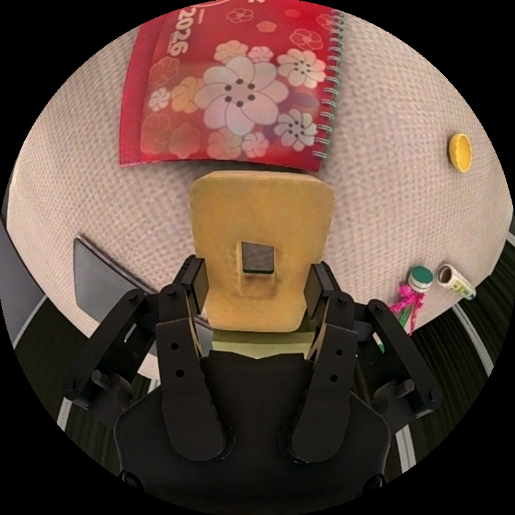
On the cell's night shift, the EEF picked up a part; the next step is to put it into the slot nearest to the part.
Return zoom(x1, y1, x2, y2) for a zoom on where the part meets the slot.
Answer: zoom(130, 120, 370, 360)
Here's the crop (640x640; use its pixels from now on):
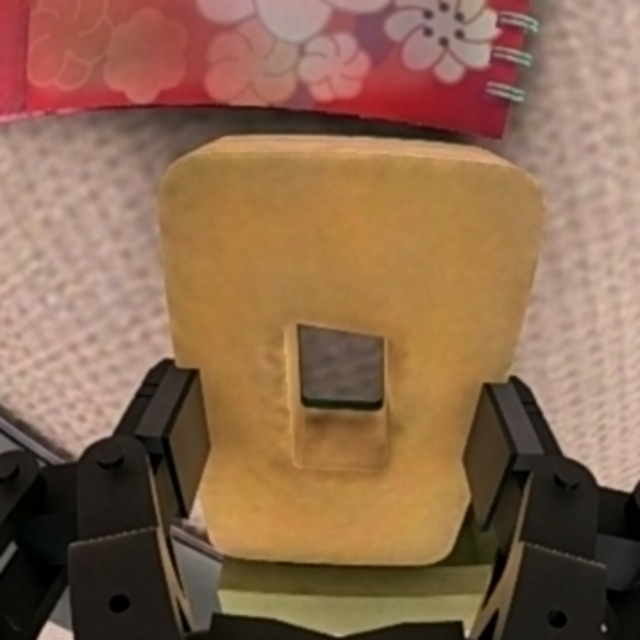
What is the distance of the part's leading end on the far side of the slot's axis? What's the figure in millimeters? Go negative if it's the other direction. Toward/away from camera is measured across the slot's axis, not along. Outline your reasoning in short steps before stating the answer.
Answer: Leading end at (330, 528), slot at (389, 528)
Gap along the axis ≈ 1.0 mm
Pushed straight in, it lands at (330, 530)
Its miss has a component of 12.5 px nearer to the camera
Scale that way ≈ 2.46 px/mm
Offset = 12.5 / 2.46 = 5.1 mm
Answer: -5.1
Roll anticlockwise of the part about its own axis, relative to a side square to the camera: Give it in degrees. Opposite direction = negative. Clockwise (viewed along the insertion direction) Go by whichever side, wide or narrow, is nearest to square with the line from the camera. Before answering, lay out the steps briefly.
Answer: Across its leading end, its midline runs from (232, 522) to (428, 530)
Square to the camera, that would run from (232, 521) to (429, 531)
So it's rolled about 1° anticlockwise
Answer: 1
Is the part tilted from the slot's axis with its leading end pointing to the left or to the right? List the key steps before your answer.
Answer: Leading end at (330, 528)
50 mm back along its center line: (337, 404)
If it were straight, that would be at (343, 406)
The difference has a component of 6.5 px to the left
At about 4.07 px/mm, that's 6.5 / 4.07 = 1.6 mm
Its rear end leans asin(1.6 / 50) = 2° that way, so its leading end points to the right
Answer: Right
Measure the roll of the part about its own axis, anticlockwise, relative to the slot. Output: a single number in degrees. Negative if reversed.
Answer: -1
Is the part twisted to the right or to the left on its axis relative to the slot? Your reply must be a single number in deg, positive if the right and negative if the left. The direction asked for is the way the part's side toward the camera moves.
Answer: -1
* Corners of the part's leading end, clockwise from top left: (239, 489), (424, 497), (433, 567), (225, 558)
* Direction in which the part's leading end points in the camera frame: [-0.05, 0.83, 0.55]
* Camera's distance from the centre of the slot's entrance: 15.8 cm
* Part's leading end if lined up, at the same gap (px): (389, 526)
